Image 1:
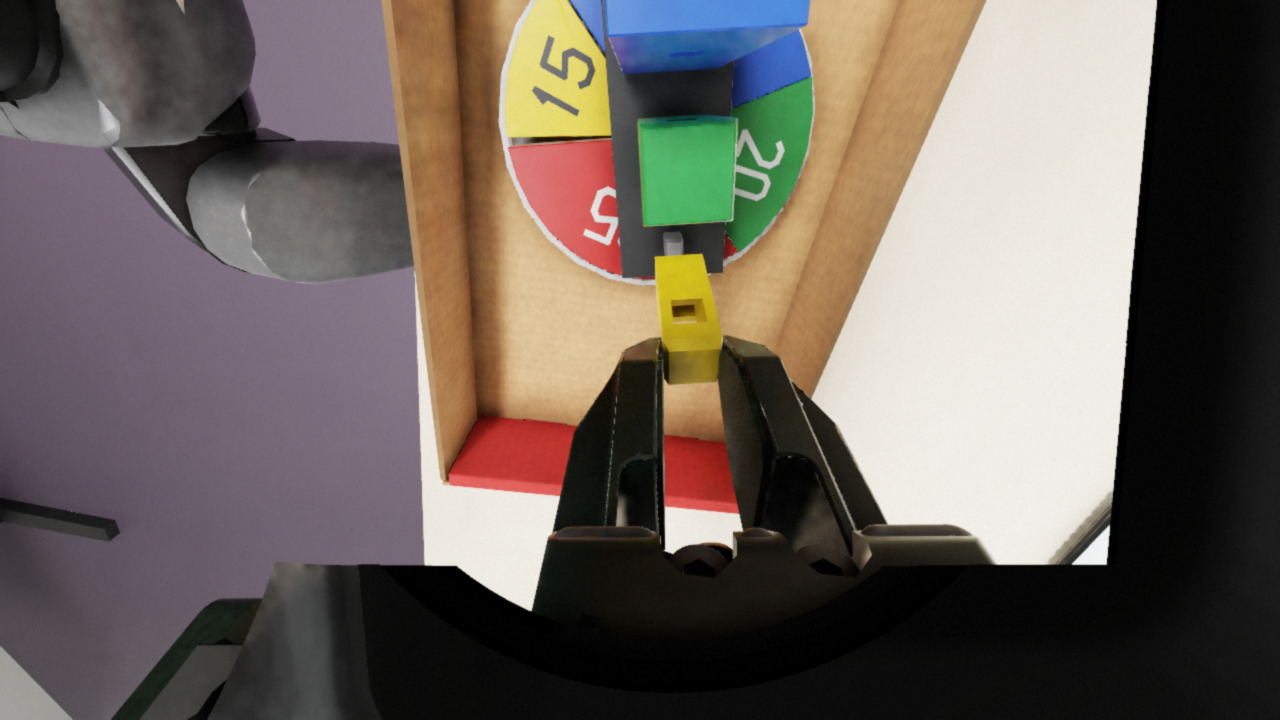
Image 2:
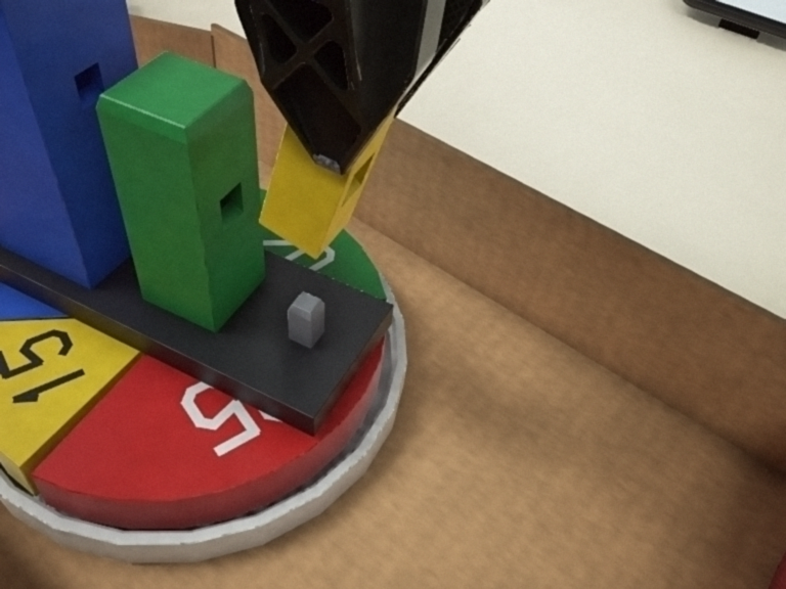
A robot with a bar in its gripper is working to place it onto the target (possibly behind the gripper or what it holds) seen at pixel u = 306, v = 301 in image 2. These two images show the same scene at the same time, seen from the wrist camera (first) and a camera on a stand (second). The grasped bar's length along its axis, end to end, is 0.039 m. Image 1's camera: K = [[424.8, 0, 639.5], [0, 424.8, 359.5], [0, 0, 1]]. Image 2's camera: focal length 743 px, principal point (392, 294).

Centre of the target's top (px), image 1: (674, 249)
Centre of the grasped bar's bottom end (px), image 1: (678, 274)
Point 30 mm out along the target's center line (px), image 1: (682, 279)
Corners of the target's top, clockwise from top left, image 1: (666, 241), (682, 241), (682, 257), (666, 258)
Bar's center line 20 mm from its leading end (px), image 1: (685, 317)
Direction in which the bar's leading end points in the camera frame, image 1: [-0.03, -0.72, 0.70]
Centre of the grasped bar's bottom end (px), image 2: (304, 222)
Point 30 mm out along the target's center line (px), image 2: (305, 202)
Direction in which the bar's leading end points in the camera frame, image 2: [-0.32, 0.56, 0.77]
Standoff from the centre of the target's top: 2.54 cm
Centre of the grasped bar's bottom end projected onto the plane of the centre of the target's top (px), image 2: (305, 304)
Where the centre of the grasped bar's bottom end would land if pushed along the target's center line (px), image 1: (672, 250)

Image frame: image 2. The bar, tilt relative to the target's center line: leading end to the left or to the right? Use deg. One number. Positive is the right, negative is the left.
-13

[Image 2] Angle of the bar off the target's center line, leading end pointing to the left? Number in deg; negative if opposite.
13

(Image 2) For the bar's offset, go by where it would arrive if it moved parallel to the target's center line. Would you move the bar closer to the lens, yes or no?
No

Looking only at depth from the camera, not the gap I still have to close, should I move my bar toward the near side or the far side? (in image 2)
Toward the far side.

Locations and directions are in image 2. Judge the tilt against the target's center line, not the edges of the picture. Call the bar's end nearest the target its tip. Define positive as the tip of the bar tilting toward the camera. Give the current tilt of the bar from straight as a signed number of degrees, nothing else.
-8

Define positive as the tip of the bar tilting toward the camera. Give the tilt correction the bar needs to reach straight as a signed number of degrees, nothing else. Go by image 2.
8
